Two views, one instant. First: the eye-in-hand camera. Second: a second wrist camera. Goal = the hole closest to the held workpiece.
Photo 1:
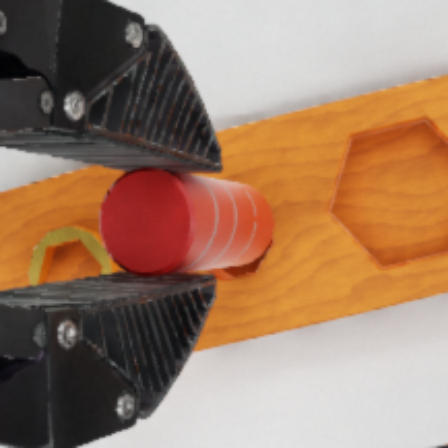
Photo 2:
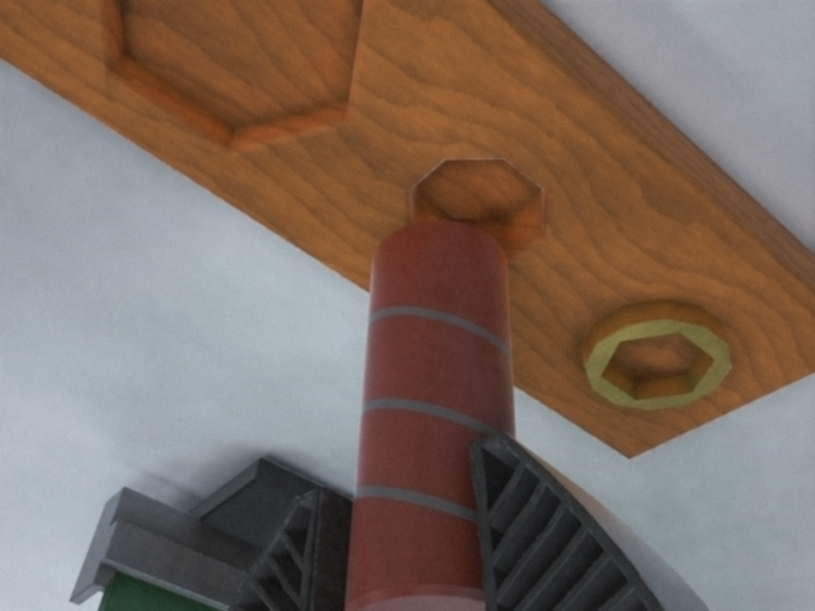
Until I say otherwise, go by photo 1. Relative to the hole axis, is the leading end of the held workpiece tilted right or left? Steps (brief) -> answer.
Leading end at [235, 224]
50 mm back along its center line: [168, 222]
If it were straight, that would be at [187, 222]
The difference has a component of 19.1 px left
At about 4.03 px/mm, that's 19.1 / 4.03 = 4.7 mm
Its back end leans asin(4.7 / 50) = 5° that way, so its leading end points right
Final answer: Right
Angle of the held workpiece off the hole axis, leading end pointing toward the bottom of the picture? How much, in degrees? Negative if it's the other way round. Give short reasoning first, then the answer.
Leading end at [235, 224]
50 mm back along its center line: [168, 222]
If it were straight, that would be at [187, 222]
The difference has a component of 0.1 px toward the bottom of the picture
At about 4.3 px/mm, that's 0.1 / 4.3 = 0.0 mm
Its back end leans asin(0.0 / 50) = 0° that way
Final answer: 0
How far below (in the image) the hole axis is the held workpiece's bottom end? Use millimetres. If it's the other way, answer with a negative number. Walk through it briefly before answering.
Leading end at [235, 224], hole at [229, 235]
Gap along the axis ≈ 16.5 mm
Pushed straight in, it lands at [247, 224]
Its miss has a component of 11.4 px toward the top of the picture
Scale that way ≈ 3.22 px/mm
Offset = 11.4 / 3.22 = 3.5 mm
Final answer: -3.5
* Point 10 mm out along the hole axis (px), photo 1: [222, 236]
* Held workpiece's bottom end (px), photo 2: [439, 263]
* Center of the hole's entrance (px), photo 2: [476, 215]
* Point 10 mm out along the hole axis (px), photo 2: [474, 250]
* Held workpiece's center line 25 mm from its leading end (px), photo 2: [437, 379]
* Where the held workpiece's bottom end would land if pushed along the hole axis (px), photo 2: [444, 203]
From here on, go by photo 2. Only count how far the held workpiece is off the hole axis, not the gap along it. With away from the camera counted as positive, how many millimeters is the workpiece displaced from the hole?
-2.4 mm
